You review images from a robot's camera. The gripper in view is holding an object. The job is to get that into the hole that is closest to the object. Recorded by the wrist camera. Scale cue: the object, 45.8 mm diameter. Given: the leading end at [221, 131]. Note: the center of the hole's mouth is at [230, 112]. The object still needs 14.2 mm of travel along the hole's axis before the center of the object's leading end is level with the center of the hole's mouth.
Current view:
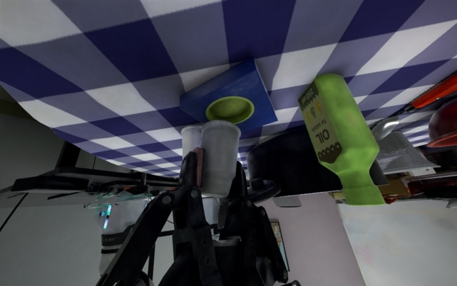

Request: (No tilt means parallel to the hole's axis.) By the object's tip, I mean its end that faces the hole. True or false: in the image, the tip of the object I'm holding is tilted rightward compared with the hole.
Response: True

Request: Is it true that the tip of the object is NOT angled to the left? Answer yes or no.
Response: yes

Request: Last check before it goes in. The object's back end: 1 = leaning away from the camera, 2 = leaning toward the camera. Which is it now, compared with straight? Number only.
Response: 2

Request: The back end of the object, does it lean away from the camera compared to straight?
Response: No

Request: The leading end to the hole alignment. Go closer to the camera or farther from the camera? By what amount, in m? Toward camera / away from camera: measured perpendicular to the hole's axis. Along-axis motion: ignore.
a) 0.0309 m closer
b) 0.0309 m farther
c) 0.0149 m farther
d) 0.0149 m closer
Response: d

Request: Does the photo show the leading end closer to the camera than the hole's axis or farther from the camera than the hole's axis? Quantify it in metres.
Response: 0.0149 m farther

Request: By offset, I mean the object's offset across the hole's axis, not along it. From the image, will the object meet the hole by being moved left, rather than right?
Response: No

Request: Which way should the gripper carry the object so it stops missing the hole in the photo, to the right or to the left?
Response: It should carry it to the right.

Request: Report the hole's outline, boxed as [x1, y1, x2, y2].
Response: [208, 98, 251, 124]

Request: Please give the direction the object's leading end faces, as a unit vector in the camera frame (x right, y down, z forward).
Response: [0.09, -0.88, 0.46]

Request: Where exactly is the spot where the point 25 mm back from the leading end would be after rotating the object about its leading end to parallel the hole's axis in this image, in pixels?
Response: [223, 152]

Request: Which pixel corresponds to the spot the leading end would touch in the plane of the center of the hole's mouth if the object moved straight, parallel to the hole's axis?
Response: [220, 121]
